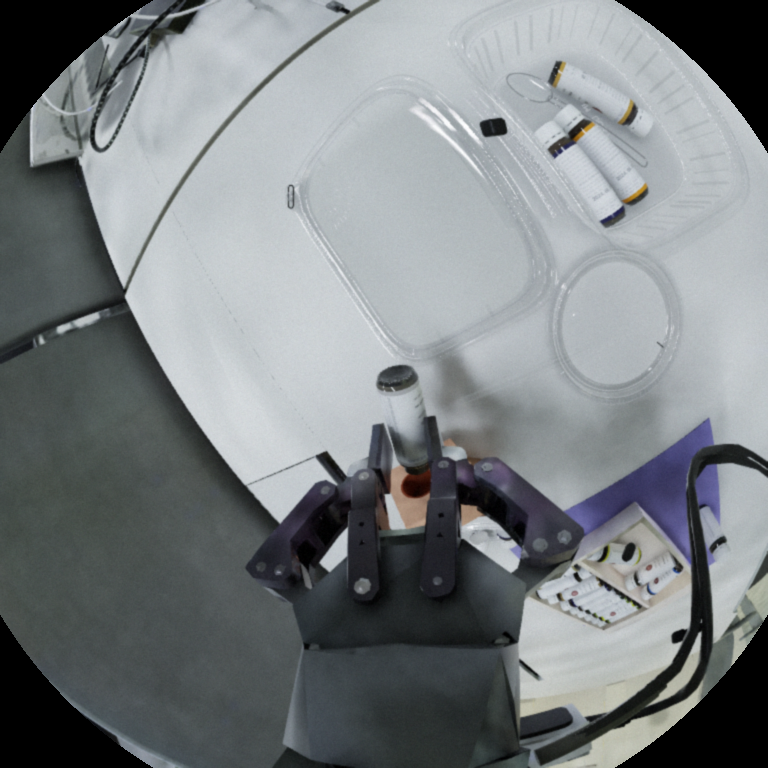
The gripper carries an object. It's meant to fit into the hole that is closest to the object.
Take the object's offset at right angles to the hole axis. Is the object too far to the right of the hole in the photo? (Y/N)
Y

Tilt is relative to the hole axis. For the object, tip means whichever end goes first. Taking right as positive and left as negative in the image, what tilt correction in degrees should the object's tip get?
9°

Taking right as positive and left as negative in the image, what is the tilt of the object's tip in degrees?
-9°

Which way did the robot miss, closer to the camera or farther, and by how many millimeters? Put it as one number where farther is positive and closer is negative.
-8.1 mm

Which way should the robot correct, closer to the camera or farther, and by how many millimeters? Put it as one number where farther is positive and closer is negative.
+8.1 mm
